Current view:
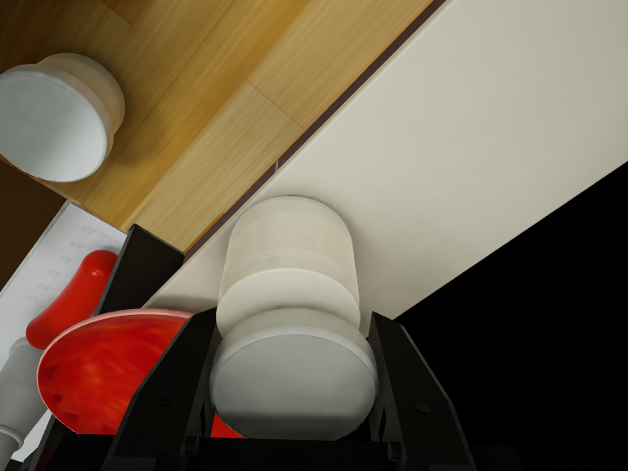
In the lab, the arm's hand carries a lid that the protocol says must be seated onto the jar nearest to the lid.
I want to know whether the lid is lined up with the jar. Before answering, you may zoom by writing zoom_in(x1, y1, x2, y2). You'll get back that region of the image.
zoom_in(120, 181, 410, 471)
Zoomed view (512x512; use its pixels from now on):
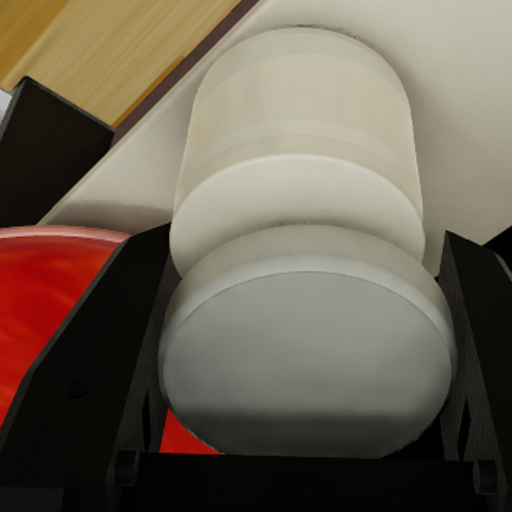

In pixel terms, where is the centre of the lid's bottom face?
(309, 335)

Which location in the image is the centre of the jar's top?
(297, 252)

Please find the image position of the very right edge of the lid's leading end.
(451, 338)

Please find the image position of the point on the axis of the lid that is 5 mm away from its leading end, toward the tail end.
(308, 360)

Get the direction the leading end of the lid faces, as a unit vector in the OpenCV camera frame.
[-0.02, -0.49, 0.87]

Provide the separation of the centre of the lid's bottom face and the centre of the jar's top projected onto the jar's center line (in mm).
6 mm

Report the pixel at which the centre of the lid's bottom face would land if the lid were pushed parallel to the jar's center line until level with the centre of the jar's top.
(309, 305)

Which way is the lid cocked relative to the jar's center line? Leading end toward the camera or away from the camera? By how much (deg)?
away, 8°

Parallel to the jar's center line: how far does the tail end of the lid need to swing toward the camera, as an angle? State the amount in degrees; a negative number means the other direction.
-8

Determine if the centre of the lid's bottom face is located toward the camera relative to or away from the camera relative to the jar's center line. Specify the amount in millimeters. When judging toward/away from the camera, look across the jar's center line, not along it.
away, 13 mm

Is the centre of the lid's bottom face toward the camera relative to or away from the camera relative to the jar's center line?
away

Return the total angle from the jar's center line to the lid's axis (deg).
8°
